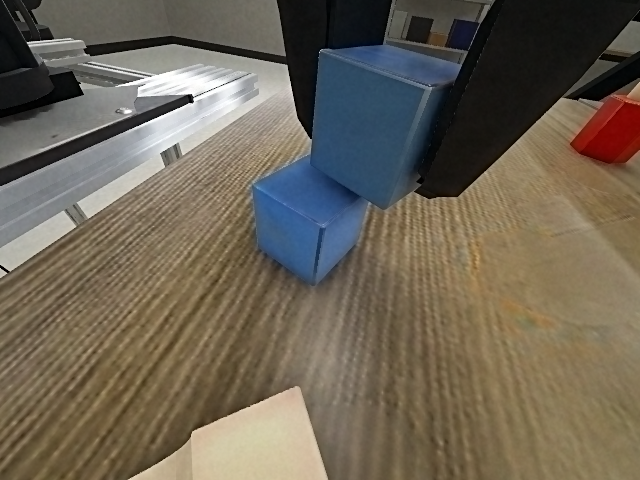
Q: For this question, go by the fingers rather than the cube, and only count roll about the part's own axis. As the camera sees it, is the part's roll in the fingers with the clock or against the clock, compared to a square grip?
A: with the clock

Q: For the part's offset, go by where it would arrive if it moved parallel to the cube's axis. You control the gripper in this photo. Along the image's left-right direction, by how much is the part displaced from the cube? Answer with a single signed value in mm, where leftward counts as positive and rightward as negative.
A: -18 mm

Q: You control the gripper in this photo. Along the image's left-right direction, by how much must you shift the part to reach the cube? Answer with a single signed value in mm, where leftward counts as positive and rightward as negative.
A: +18 mm

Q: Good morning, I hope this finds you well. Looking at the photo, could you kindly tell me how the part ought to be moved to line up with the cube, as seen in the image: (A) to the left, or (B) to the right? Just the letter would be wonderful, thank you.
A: A

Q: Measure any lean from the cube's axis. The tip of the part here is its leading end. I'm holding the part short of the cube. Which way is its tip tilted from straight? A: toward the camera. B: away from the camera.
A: B

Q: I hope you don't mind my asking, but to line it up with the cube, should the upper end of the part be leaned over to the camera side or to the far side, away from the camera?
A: Far side

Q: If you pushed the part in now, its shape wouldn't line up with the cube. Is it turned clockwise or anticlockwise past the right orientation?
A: It's turned clockwise past it.

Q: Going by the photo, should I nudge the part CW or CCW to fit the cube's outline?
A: Nudge it 7° CCW.

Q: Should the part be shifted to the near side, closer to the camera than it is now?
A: Yes

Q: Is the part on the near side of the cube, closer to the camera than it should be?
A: No
